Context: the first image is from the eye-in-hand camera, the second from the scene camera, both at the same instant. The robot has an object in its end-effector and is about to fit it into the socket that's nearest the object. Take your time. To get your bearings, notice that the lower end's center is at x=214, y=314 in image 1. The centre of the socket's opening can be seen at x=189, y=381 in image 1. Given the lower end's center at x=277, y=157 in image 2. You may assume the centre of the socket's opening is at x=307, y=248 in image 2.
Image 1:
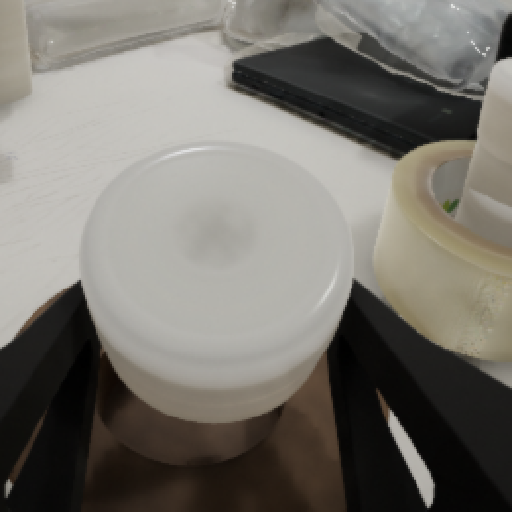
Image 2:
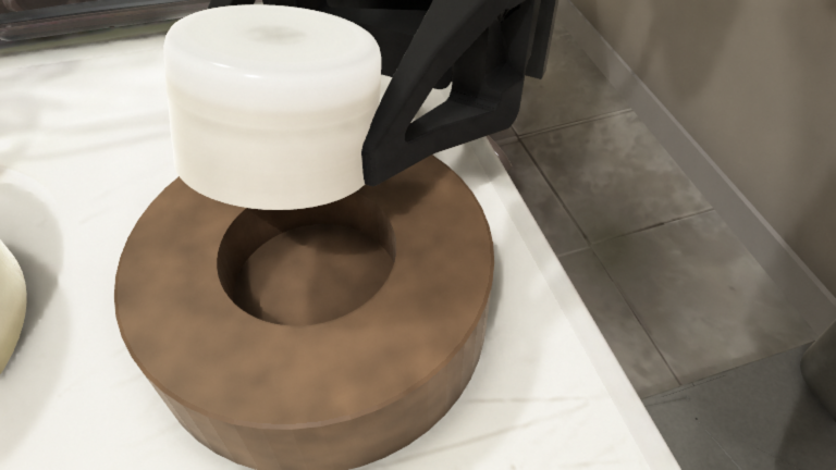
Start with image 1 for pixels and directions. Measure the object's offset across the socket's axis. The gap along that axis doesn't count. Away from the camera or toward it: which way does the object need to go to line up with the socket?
away

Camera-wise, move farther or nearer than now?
Farther

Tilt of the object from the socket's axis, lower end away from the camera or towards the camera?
Away

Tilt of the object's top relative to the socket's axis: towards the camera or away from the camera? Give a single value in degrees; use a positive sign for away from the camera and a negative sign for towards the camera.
-18

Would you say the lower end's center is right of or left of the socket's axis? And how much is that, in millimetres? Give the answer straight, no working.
Right, 6 mm
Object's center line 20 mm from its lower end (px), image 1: x=216, y=273
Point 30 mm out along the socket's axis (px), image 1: x=188, y=312
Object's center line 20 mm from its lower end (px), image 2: x=276, y=88
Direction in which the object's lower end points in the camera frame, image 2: [-0.12, 0.82, 0.56]
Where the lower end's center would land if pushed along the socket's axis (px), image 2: x=296, y=233
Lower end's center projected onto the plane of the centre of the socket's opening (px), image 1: x=211, y=392

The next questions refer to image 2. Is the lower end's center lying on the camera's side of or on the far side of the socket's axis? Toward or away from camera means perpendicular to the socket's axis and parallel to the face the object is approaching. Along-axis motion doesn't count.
Far side

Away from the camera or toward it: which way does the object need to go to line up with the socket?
toward
